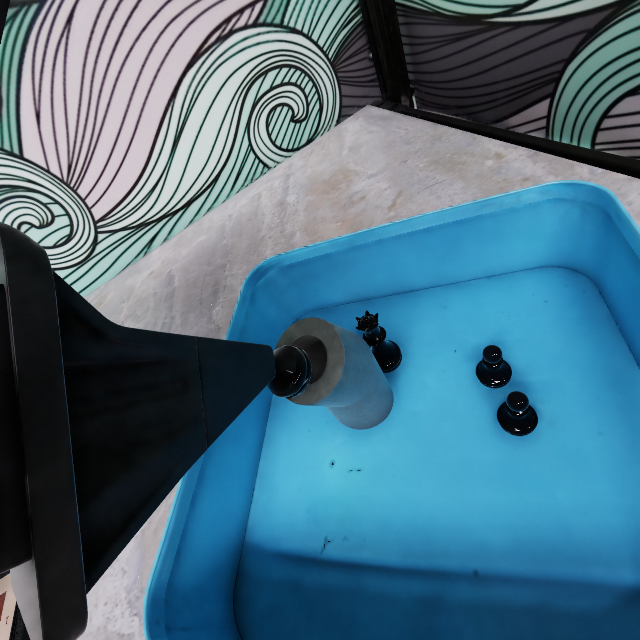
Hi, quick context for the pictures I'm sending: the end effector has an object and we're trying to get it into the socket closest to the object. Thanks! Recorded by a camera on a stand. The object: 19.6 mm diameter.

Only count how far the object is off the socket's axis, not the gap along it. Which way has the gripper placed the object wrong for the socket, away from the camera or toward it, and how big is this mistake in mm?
Toward the camera, 3.4 mm.
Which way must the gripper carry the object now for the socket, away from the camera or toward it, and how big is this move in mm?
Away from the camera, 3.4 mm.
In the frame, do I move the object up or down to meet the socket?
up
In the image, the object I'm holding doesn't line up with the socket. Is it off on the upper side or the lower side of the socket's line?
lower
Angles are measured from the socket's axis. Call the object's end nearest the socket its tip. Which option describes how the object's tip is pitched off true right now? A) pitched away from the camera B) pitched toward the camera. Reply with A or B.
B
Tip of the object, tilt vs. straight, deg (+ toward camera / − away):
8.0°
